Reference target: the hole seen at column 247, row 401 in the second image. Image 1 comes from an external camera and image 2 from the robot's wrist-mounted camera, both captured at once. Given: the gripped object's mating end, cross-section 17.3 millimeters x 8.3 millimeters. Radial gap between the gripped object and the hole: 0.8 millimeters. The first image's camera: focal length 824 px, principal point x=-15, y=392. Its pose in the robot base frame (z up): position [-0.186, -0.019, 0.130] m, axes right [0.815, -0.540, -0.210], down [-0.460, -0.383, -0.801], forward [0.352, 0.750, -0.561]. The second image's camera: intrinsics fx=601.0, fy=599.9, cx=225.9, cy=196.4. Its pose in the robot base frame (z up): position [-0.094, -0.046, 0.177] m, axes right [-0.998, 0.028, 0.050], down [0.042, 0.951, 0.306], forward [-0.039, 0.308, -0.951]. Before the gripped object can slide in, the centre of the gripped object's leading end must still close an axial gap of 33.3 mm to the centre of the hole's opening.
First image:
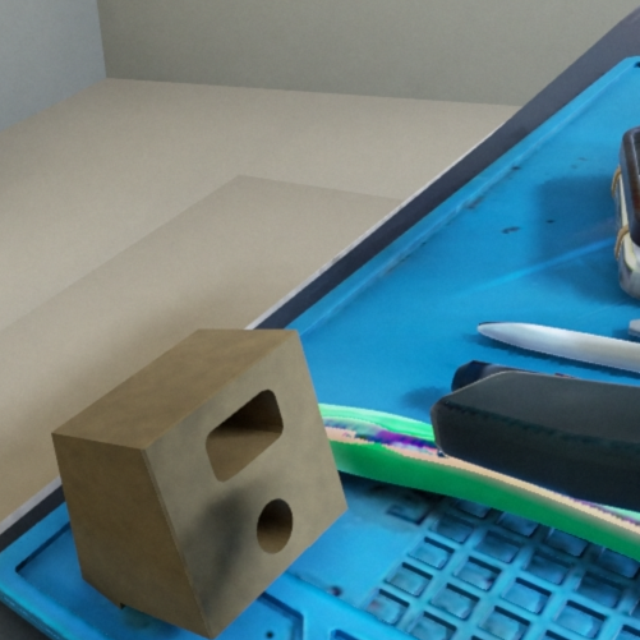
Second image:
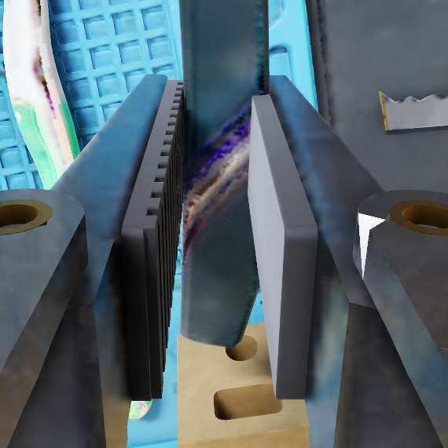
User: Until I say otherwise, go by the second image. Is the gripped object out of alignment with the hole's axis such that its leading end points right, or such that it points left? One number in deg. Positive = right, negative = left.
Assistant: -8

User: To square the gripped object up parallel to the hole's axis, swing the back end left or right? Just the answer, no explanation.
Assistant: Left

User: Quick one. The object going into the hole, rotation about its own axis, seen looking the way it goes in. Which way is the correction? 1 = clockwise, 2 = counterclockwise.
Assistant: 2

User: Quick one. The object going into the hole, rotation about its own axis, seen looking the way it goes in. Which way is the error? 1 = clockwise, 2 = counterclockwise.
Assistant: 1

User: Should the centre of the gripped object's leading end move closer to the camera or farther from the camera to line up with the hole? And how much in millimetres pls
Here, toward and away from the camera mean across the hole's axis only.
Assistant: Farther, 4.9 mm
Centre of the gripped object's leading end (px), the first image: x=450, y=414
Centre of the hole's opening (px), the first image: x=245, y=435
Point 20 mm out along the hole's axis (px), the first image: x=353, y=450
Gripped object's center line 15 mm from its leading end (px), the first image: x=567, y=434
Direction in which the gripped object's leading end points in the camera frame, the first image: [-0.44, -0.14, 0.89]
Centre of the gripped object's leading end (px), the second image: x=217, y=337
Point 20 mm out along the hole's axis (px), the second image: x=239, y=354
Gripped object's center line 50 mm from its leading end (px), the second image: x=217, y=157
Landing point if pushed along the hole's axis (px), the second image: x=234, y=419
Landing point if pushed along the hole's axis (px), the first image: x=252, y=396

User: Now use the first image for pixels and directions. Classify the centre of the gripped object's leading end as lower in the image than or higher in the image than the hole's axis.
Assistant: Higher
